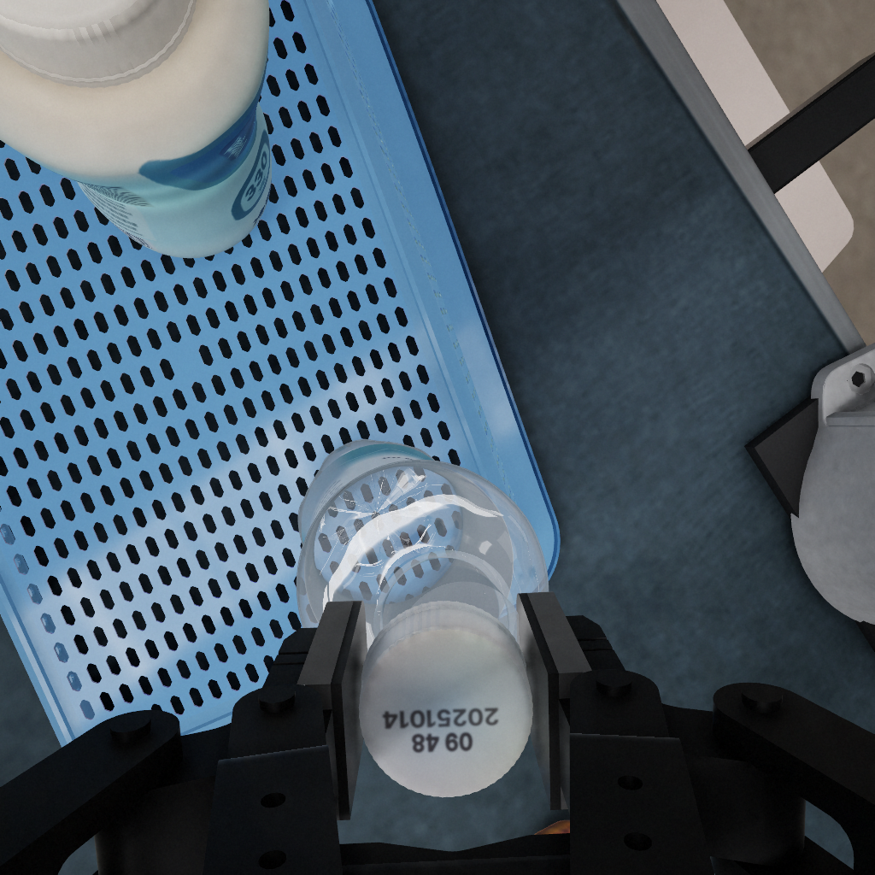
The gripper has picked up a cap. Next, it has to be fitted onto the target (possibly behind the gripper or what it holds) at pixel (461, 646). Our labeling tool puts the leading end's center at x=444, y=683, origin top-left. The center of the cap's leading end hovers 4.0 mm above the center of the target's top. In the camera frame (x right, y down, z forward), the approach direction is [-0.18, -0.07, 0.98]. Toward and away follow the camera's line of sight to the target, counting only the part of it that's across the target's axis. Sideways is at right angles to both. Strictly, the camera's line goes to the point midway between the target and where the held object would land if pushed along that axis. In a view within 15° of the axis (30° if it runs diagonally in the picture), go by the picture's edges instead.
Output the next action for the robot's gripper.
Swing the cap's tail end 8 degrees to the right and 6 degrees away from the viewer, pivoting on its leading end. Move the cap 5.9 mm to the right and 2.7 mm toward the viewer. Then slide it straight on.
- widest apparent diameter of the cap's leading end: 167 px
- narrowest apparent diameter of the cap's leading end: 164 px
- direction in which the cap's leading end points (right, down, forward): [0.00, -0.04, 1.00]
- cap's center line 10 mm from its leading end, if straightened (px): x=455, y=704
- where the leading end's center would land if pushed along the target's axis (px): x=440, y=675
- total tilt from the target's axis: 10 degrees
